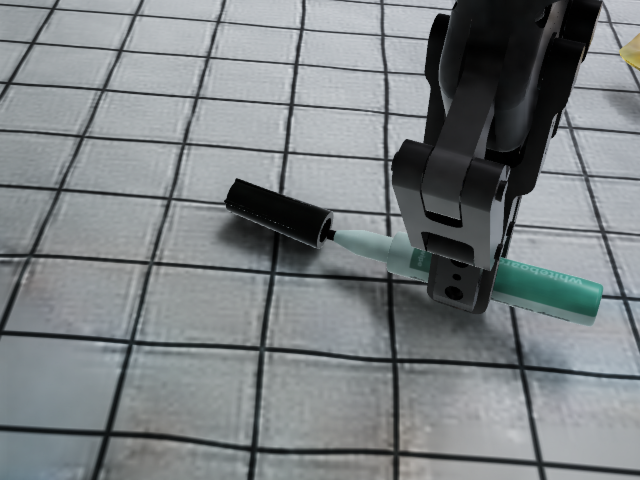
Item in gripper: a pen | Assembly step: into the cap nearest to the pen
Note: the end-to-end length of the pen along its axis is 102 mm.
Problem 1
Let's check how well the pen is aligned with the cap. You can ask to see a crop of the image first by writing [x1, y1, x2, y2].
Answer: [310, 190, 410, 290]
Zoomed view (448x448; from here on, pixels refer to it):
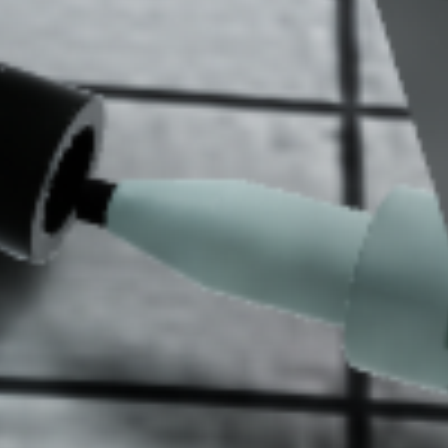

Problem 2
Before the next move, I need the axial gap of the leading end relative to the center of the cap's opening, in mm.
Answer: 2.2

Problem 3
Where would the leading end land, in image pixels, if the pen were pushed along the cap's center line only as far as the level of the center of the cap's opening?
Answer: (61,189)

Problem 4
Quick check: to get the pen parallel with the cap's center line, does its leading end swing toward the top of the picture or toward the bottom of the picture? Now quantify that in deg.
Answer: 5.7 deg up

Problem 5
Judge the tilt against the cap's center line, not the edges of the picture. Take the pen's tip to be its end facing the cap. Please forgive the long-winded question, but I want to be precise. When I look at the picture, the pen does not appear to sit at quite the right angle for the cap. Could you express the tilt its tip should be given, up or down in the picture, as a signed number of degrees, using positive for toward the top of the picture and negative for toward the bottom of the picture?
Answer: +5.7°

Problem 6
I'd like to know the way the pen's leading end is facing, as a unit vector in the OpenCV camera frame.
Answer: [-0.91, -0.25, 0.34]

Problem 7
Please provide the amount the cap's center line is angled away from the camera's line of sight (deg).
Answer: 74.9

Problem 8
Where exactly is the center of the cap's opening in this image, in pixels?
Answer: (69,180)

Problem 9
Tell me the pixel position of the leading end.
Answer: (83,198)

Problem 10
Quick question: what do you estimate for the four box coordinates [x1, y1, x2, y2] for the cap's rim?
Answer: [43, 125, 94, 234]

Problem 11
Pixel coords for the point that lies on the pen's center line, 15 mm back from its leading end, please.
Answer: (242,240)

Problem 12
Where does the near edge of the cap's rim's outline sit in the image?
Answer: (54,174)

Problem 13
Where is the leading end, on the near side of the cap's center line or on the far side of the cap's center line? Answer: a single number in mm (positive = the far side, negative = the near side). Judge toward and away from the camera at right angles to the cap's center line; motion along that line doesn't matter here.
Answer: -1.4
